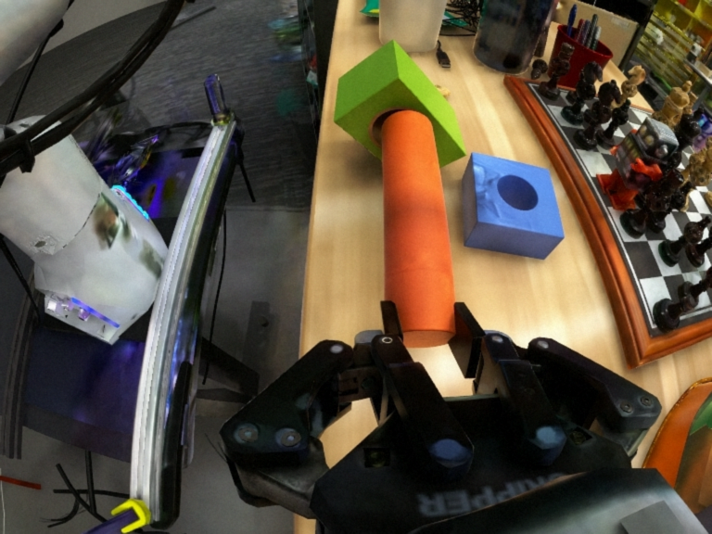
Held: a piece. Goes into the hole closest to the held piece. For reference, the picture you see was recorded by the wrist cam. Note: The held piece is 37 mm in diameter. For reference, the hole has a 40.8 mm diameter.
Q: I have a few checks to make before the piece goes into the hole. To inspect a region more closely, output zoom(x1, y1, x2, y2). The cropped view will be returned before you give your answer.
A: zoom(230, 70, 460, 300)
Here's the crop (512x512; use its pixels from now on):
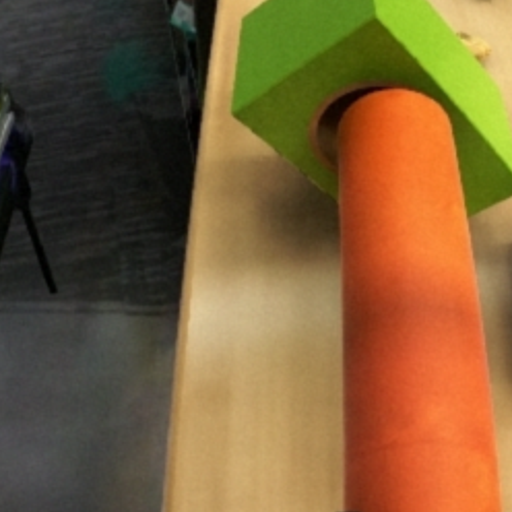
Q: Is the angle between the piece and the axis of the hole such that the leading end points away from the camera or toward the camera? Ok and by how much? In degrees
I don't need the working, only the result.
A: Toward, 1°
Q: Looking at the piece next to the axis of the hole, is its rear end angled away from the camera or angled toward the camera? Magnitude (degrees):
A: Away, 1°
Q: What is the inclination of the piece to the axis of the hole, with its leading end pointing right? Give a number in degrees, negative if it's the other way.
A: +1
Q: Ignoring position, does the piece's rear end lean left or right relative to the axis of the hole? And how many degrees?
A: Left, 1°
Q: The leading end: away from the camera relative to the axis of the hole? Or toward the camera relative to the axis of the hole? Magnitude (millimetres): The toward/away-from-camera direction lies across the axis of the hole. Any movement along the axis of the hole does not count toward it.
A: Toward, 5.2 mm
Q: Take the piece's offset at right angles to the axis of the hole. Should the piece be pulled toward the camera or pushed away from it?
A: pushed
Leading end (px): (394, 132)
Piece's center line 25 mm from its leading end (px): (399, 185)
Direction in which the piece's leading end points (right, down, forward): [0.03, -0.90, 0.44]
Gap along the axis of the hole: 5.8 mm
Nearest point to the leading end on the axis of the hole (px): (378, 145)
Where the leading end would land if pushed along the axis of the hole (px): (393, 121)
